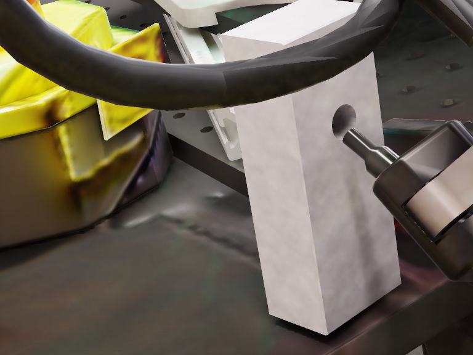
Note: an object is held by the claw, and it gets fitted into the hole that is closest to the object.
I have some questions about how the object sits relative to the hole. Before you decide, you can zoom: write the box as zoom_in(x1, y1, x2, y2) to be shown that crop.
zoom_in(300, 90, 410, 200)
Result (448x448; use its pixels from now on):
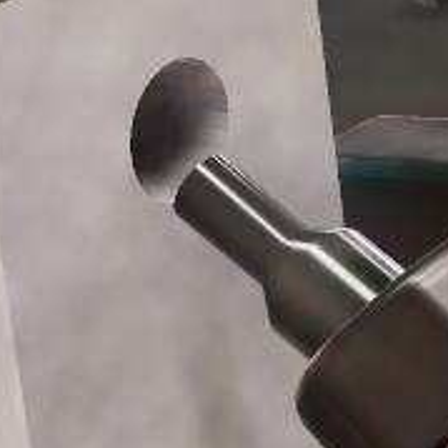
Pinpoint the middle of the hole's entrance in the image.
(180, 130)
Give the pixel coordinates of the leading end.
(202, 187)
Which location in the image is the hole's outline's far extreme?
(226, 140)
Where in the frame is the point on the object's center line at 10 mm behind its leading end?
(290, 260)
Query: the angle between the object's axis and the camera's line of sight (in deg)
61°
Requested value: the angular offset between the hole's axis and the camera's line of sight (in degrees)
50°
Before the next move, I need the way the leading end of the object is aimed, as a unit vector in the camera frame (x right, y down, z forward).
[-0.63, -0.58, 0.52]
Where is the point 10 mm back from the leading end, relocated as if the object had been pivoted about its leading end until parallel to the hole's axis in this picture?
(301, 208)
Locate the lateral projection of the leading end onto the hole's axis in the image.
(223, 139)
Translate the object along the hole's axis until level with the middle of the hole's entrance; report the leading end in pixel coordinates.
(158, 177)
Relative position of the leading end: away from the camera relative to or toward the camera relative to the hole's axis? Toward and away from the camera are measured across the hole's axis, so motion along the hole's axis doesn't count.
toward
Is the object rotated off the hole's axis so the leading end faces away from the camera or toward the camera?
toward
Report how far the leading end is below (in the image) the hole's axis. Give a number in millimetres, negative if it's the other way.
4
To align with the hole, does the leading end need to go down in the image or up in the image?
up
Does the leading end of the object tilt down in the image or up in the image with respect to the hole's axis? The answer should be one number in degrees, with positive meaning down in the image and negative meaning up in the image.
-24
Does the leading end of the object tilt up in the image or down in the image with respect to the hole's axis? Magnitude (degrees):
up, 24°
